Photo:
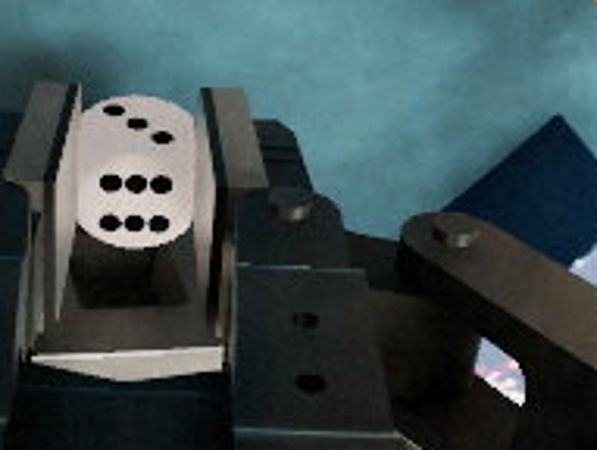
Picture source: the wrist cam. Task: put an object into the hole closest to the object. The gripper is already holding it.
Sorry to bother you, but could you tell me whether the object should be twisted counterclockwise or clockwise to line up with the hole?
Counterclockwise
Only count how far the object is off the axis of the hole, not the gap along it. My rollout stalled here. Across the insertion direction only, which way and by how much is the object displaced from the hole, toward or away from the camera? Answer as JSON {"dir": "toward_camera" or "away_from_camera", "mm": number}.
{"dir": "away_from_camera", "mm": 2}
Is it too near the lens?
No
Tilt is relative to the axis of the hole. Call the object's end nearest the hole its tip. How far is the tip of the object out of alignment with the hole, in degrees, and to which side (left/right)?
7.9 degrees, right
